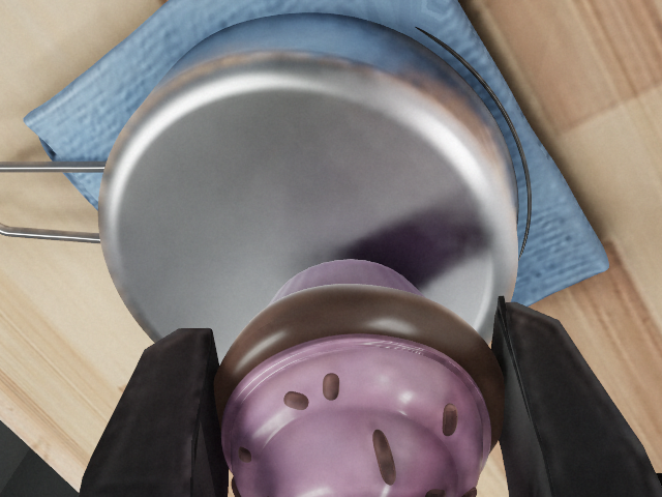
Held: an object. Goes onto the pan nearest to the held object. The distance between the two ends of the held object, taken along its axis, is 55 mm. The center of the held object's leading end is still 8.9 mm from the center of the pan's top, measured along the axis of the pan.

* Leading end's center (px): (345, 316)
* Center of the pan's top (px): (295, 269)
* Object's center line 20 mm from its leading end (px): (352, 389)
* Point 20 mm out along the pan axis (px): (274, 328)
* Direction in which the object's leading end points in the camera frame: [-0.05, -0.57, 0.82]
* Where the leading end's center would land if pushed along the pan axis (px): (351, 290)
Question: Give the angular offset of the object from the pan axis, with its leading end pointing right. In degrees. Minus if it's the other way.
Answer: -12
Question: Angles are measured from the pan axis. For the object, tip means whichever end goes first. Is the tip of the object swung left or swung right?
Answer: It's swung left.
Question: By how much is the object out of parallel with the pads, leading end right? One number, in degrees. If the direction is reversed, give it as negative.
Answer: -1
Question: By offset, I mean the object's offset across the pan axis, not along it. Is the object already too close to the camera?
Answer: No
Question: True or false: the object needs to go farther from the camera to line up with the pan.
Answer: False
